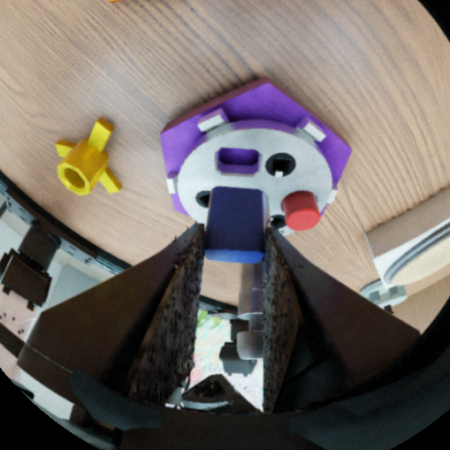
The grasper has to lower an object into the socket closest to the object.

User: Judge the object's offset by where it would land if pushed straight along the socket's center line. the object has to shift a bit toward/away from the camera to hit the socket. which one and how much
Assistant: away, 4 mm
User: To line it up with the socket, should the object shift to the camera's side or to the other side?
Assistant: the other side
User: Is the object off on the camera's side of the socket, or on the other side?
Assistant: the camera's side
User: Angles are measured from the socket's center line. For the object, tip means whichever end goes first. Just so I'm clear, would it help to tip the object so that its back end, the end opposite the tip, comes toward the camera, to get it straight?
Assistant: Yes
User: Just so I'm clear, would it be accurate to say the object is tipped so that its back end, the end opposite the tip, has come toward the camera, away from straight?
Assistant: No
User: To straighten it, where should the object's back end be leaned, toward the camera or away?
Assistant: It should be leaned toward the camera.
